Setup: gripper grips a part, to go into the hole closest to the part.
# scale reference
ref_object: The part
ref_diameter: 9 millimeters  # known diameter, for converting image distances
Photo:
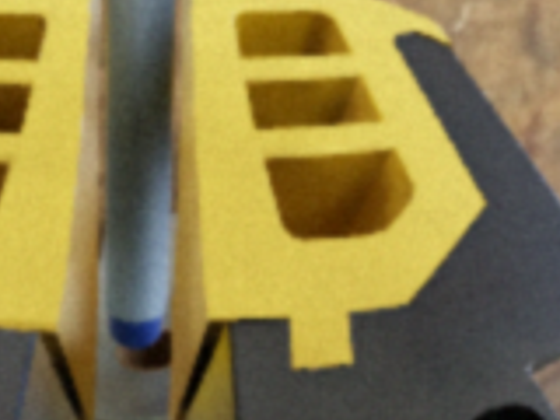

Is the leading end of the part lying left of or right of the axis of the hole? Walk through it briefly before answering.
Leading end at [134, 337], hole at [153, 349]
Gap along the axis ≈ 2.3 mm
Pushed straight in, it lands at [137, 347]
Its miss has a component of 15.9 px left
Scale that way ≈ 6.46 px/mm
Offset = 15.9 / 6.46 = 2.5 mm
Answer: left
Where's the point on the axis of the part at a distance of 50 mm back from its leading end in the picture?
[140, 52]
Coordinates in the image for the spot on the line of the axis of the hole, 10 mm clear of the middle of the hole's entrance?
[144, 302]
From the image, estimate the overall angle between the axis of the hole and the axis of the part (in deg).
10 degrees
